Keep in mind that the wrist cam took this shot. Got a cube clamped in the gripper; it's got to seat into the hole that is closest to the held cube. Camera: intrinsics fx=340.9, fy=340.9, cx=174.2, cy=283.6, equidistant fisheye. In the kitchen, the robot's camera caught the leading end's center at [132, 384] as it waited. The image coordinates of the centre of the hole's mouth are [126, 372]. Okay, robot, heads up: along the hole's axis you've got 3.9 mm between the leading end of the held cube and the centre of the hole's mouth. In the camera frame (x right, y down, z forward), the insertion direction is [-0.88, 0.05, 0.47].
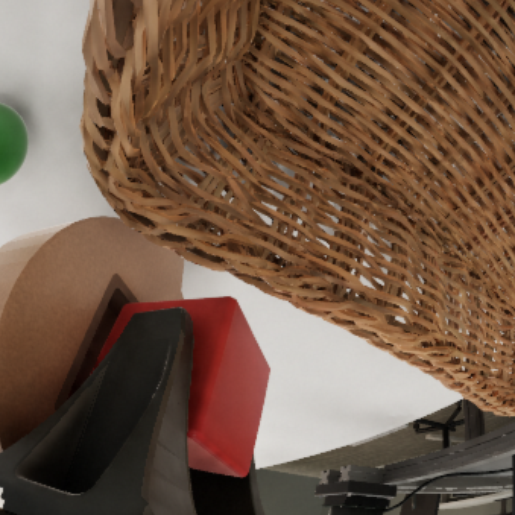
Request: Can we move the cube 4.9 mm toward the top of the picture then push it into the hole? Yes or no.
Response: No. Tilt the cube's tail end 5 degrees to the far side, pivoting on its leading end. Roll it 4 degrees counterclockwise, as seen from its tail end. Then make that move, and push it straight in.

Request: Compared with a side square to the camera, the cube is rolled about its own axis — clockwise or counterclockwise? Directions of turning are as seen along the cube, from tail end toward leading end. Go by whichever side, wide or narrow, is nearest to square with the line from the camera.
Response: Clockwise

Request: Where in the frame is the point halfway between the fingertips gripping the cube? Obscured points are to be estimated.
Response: [193, 362]

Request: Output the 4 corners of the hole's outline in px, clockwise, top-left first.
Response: [116, 285], [168, 349], [137, 446], [64, 403]

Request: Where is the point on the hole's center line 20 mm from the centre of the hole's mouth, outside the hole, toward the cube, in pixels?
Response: [167, 376]
